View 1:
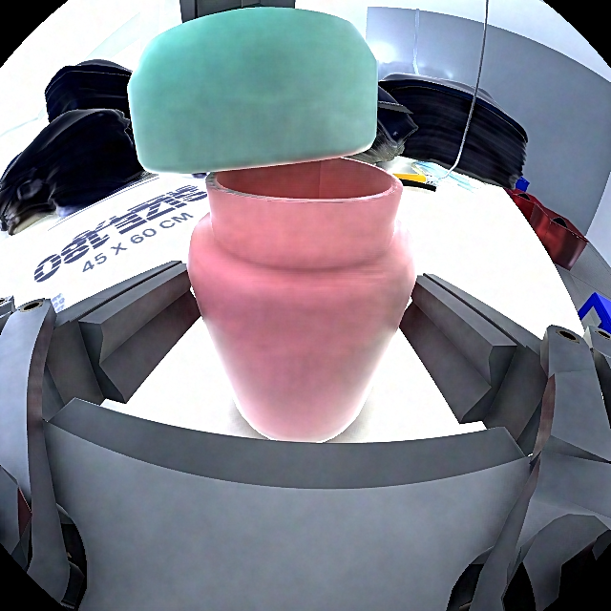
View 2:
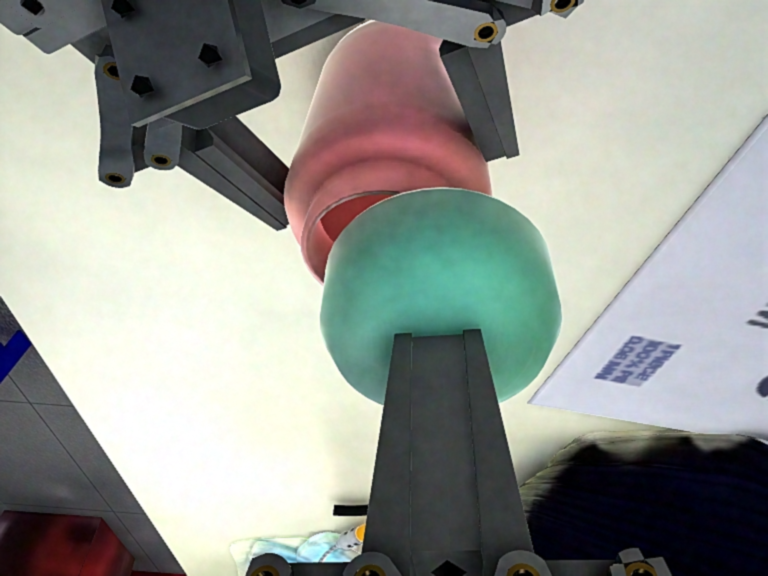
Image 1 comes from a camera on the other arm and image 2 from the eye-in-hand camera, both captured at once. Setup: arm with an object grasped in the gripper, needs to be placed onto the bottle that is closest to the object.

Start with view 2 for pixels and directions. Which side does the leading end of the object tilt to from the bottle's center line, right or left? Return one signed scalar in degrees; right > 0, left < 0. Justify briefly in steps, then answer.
Leading end at (436, 276)
20 mm back along its center line: (438, 318)
If it were straight, that would be at (437, 321)
The difference has a component of 0.7 px right
At about 3.24 px/mm, that's 0.7 / 3.24 = 0.2 mm
Its tail end leans asin(0.2 / 20) = 1° that way, so its leading end points left
Answer: -1
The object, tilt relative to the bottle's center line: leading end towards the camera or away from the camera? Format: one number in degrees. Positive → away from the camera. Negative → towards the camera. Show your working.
If it were straight, the object would be seen about 44° from end-on
It's seen about 41° from end-on
Its tail end leans 44 - 41 = 3° towards the camera, so its leading end points away from the camera
Answer: 3
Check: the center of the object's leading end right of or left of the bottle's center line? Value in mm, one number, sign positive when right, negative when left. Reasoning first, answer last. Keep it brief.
Leading end at (436, 276), bottle at (383, 253)
Gap along the axis ≈ 8.0 mm
Pushed straight on, it lands at (436, 260)
Its miss has a component of 53.4 px right
Scale that way ≈ 2.89 px/mm
Offset = 53.4 / 2.89 = 18.5 mm
Answer: 18.5
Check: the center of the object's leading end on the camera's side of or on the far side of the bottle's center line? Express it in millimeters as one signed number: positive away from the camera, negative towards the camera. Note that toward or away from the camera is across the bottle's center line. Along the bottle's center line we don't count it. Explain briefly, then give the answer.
View 2: leading end at (436, 276), bottle at (383, 253)
View 1: leading end at (254, 139), bottle at (304, 169)
Let g be the gap along the axis, d the offset away from view 2's camera, and s the offset to the right in view 2
s ≈ 18.4 mm
In view 2 it looks 5.9 mm out along the axis: 0.67 g + 0.74 d - 0.05 s = 5.9
In view 1 it looks 10.0 mm out along the axis: 0.97 g + 0.21 d + 0.1 s = 10.0
Solving: g = 8.0 mm, d = 2.0 mm
Answer: 2.0
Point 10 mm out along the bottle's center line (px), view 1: (305, 136)
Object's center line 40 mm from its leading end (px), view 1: (248, 21)
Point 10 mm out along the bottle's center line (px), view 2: (381, 274)
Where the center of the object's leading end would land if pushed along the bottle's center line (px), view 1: (255, 162)
